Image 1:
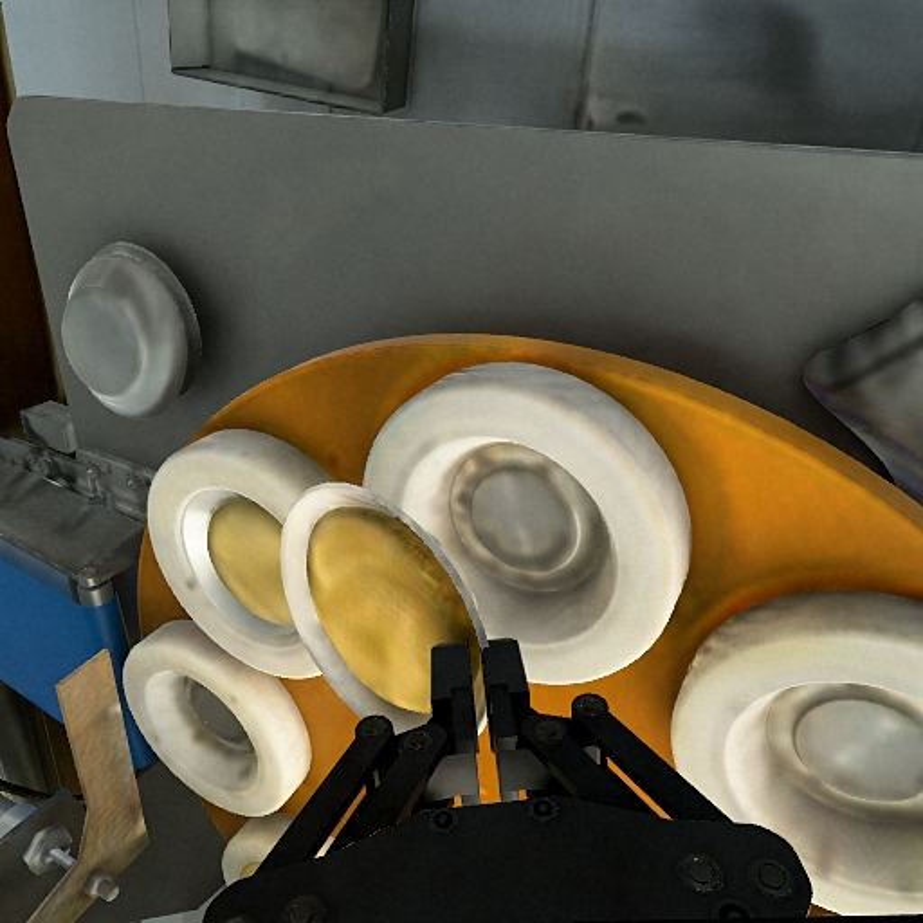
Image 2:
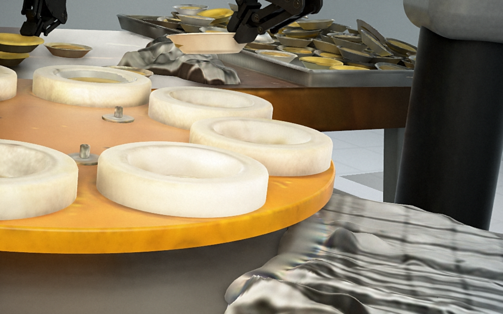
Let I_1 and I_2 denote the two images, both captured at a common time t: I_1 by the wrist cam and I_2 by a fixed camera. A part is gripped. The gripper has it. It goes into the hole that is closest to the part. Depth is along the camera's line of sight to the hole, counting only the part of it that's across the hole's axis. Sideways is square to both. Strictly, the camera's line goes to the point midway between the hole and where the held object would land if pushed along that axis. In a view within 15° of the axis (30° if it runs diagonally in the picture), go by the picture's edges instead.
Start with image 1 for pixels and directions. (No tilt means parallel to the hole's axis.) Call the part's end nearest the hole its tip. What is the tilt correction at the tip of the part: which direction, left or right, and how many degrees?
Left, 10°
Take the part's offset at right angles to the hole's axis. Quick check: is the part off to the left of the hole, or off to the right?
It's off to the left.
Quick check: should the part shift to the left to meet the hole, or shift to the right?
It should shift to the right.
